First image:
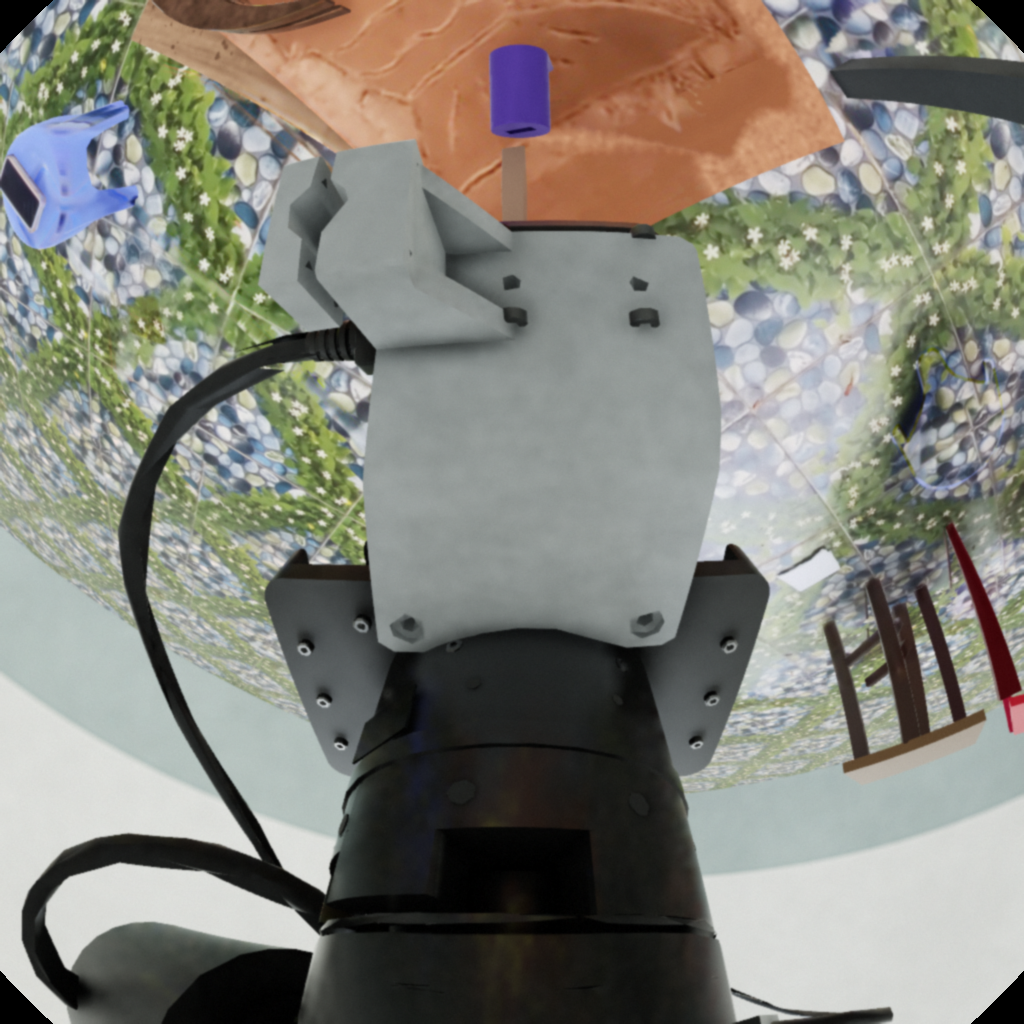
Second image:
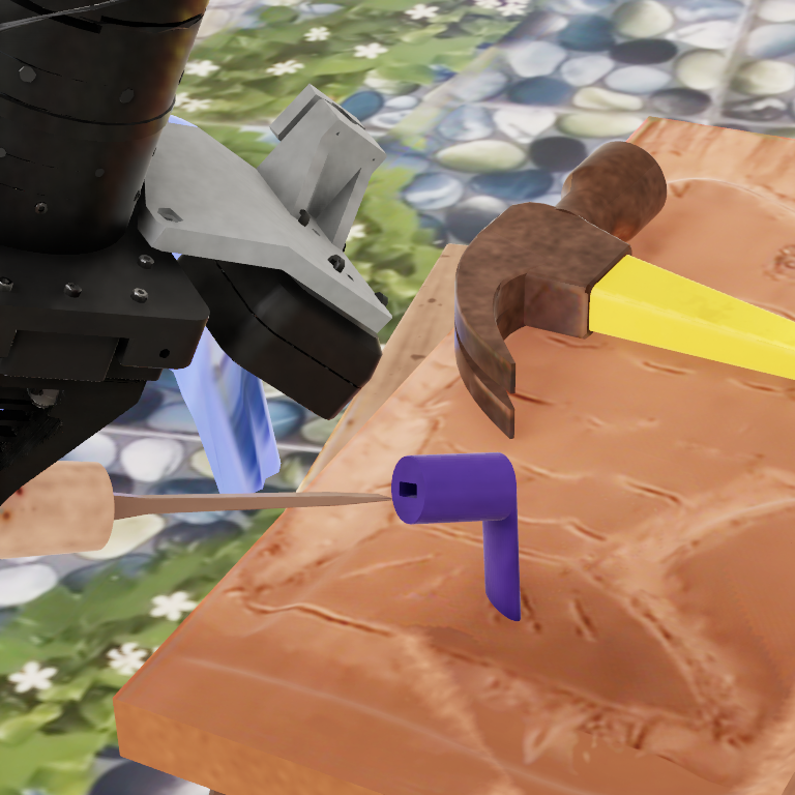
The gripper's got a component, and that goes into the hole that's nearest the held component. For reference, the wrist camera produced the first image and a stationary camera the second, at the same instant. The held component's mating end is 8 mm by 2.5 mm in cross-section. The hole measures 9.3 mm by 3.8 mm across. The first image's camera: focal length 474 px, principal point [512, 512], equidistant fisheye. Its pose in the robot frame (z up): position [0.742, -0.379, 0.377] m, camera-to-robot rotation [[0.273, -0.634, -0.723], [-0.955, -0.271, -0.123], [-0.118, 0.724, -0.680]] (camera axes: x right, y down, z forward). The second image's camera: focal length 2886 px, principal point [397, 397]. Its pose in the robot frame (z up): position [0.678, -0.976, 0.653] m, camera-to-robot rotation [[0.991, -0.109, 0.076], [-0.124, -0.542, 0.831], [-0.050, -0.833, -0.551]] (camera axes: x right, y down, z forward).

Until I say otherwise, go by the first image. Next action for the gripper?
Roll the component 4° counterclockwise, as seen from its back end. Move the component 2.3 mm right and 3.8 mm to the near side. Then guide it straight in.
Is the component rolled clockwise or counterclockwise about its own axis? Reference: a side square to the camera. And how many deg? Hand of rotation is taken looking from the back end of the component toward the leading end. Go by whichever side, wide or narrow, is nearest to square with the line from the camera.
29° counterclockwise
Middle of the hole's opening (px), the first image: [520, 130]
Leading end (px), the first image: [513, 147]
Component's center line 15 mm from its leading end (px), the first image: [514, 190]
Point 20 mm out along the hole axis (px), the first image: [521, 189]
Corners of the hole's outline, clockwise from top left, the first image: [504, 131], [530, 126], [537, 129], [511, 134]
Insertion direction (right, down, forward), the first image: [-0.02, -0.87, -0.49]
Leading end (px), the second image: [384, 497]
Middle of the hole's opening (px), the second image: [408, 489]
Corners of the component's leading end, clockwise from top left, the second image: [377, 493], [392, 497], [392, 500], [376, 496]
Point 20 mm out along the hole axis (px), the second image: [340, 492]
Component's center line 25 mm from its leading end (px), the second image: [299, 499]
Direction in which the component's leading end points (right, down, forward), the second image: [0.87, -0.01, 0.50]
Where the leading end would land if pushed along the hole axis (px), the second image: [400, 496]
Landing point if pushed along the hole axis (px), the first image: [513, 134]
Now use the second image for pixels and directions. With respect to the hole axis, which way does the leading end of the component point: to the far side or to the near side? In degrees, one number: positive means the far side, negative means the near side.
0
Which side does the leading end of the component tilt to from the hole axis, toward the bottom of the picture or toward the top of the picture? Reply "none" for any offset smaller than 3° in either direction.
none
